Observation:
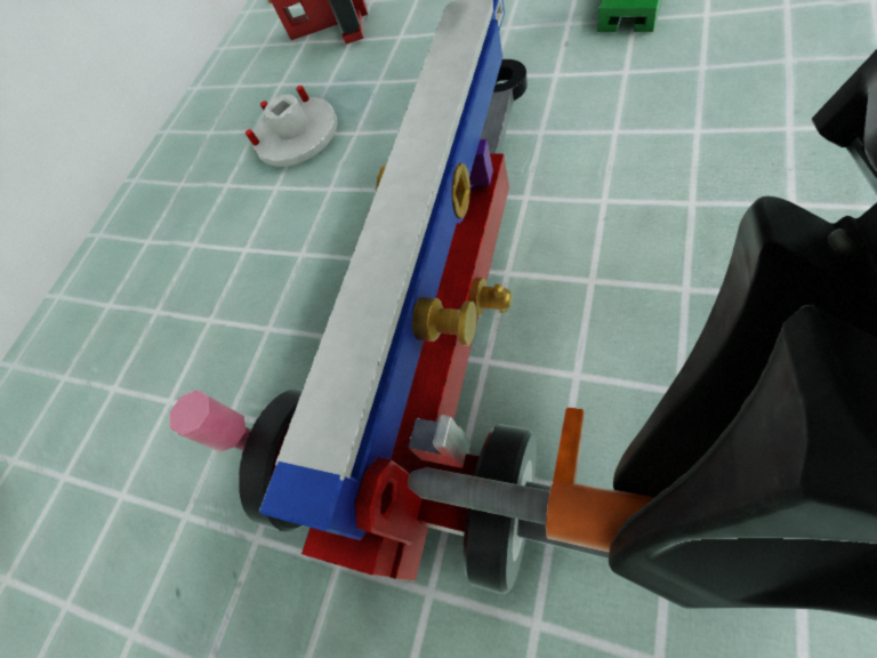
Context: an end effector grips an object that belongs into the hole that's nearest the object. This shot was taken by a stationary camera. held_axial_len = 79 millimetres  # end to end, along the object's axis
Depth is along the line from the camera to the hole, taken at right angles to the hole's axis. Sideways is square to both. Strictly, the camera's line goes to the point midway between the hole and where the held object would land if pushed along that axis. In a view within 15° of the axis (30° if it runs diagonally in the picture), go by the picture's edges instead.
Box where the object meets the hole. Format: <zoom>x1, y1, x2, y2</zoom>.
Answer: <zoom>340, 350, 540, 550</zoom>
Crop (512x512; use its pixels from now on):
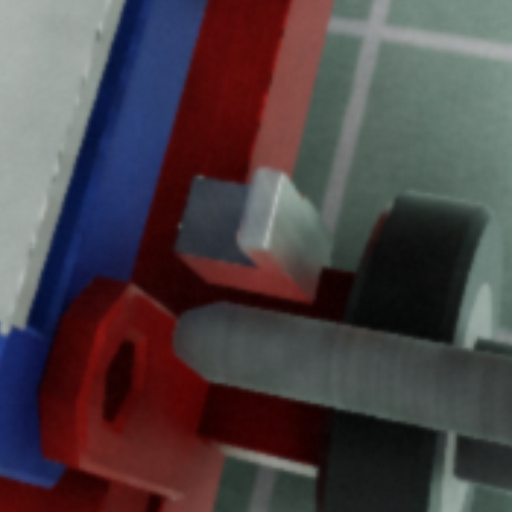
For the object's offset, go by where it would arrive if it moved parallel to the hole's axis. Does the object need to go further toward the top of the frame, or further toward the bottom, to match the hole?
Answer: Further toward the bottom
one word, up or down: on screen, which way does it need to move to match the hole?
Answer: down
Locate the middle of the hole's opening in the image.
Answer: (125, 380)
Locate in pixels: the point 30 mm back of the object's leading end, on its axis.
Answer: (461, 390)
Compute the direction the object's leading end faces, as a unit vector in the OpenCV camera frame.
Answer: [-0.94, -0.08, 0.34]
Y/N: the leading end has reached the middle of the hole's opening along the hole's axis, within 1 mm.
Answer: no
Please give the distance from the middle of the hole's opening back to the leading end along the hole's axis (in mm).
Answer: 5.5 mm
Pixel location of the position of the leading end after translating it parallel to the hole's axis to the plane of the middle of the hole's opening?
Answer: (132, 323)
